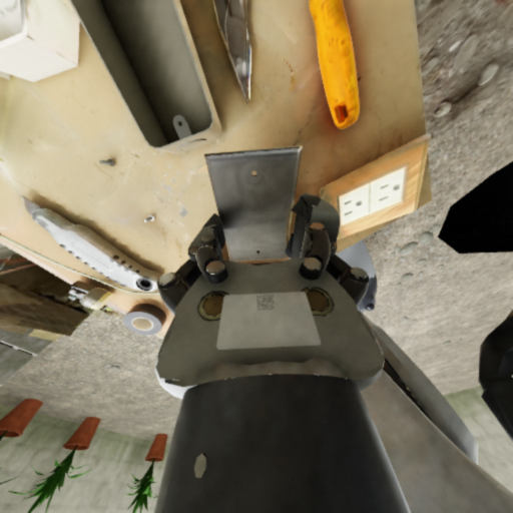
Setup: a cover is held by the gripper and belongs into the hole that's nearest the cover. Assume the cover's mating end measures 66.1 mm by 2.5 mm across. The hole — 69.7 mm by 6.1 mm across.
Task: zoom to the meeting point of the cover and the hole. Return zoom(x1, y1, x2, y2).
zoom(190, 140, 360, 310)
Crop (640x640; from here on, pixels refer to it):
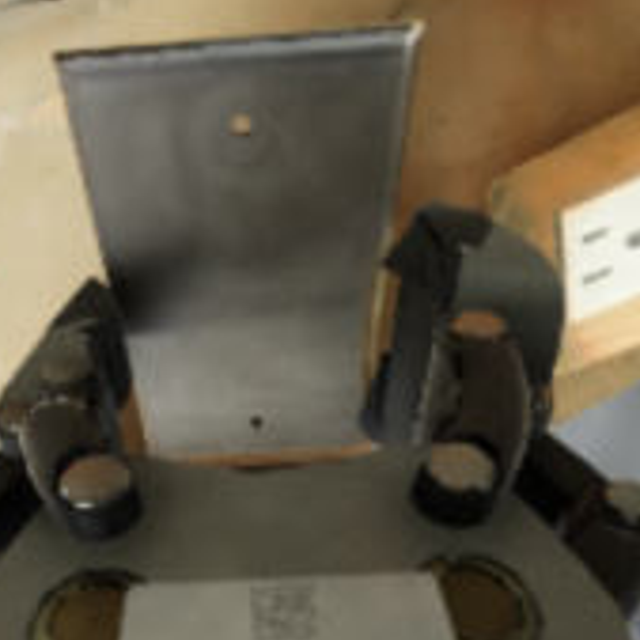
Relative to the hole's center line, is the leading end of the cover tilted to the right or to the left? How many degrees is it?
0°
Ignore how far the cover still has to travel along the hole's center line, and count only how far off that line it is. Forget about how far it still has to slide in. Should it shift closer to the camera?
Yes
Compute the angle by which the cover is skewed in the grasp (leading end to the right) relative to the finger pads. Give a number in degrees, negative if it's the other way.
-1
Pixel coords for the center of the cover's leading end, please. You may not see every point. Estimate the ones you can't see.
(256, 452)
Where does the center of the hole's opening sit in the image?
(248, 474)
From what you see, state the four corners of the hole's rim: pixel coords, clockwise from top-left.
(138, 474), (358, 458), (361, 473), (136, 489)
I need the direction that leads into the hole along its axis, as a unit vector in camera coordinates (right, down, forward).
[0.04, 0.69, 0.73]
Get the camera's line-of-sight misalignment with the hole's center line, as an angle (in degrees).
40°
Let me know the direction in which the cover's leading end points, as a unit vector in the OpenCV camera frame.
[0.03, 0.69, 0.72]
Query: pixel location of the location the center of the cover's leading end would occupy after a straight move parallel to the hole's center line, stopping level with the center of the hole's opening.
(257, 460)
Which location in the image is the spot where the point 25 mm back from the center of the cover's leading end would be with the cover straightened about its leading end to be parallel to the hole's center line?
(254, 393)
